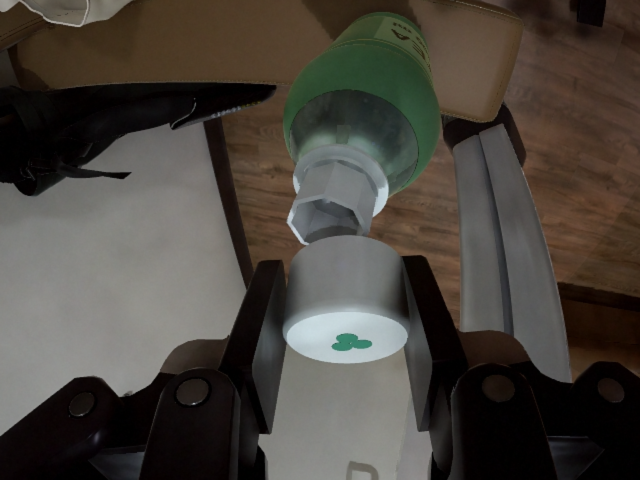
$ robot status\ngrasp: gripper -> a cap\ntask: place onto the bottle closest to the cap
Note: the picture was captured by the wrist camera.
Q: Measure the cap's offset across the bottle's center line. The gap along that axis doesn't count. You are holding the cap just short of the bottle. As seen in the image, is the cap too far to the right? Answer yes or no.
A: Yes

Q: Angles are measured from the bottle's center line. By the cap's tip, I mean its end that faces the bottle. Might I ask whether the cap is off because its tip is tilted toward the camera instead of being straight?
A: No

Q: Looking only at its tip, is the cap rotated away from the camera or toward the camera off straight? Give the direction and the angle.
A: Away from the camera, 3°

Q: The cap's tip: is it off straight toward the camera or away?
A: Away, by 3°.

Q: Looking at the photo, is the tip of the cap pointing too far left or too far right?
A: It's pointing too far left.

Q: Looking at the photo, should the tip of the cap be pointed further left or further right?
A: It should be pointed further right.
